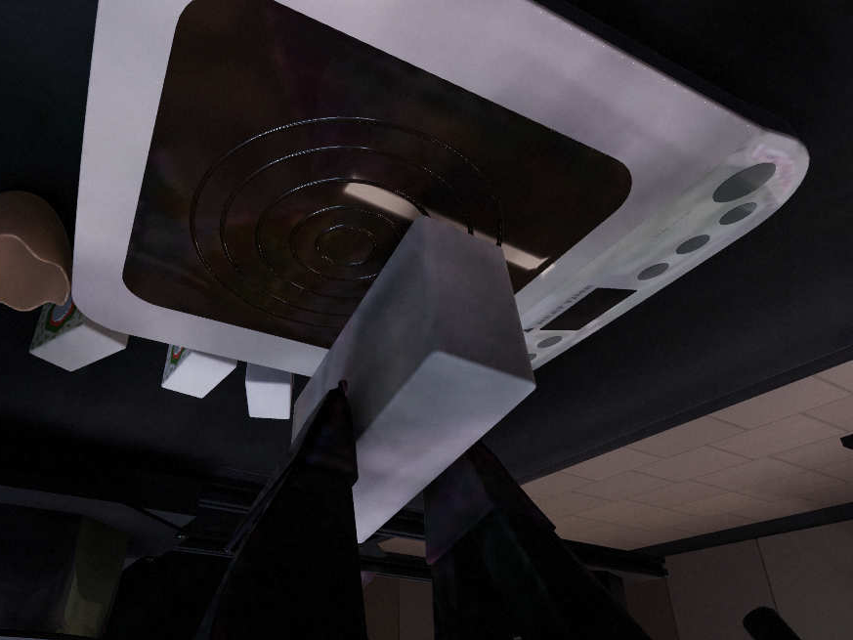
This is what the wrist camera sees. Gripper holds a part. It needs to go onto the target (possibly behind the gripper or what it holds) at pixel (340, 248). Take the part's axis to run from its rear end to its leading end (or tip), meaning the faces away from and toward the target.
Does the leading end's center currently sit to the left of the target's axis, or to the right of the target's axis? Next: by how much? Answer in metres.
Right, 0.012 m

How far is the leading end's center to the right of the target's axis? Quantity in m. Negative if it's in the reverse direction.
+0.012

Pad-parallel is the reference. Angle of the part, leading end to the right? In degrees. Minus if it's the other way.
0

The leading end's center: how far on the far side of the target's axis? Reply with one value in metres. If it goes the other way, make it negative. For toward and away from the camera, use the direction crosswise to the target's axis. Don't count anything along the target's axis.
-0.012

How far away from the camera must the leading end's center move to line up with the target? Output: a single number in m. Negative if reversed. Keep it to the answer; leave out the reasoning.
+0.012

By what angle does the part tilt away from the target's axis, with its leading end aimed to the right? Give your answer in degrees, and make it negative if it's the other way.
-1

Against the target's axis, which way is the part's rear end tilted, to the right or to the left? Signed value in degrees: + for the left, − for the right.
-1

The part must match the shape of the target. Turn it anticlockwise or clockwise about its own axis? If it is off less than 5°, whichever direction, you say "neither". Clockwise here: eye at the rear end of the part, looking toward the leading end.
neither

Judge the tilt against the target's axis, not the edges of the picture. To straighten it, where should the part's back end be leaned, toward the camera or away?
It should be leaned away from the camera.

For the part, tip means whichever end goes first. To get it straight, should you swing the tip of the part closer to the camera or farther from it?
closer
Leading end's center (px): [384, 337]
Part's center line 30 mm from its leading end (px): [388, 442]
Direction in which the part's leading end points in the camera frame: [0.00, -0.77, 0.64]
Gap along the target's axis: 0.037 m
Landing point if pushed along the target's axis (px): [384, 219]
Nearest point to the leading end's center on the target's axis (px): [336, 361]
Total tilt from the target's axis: 12°
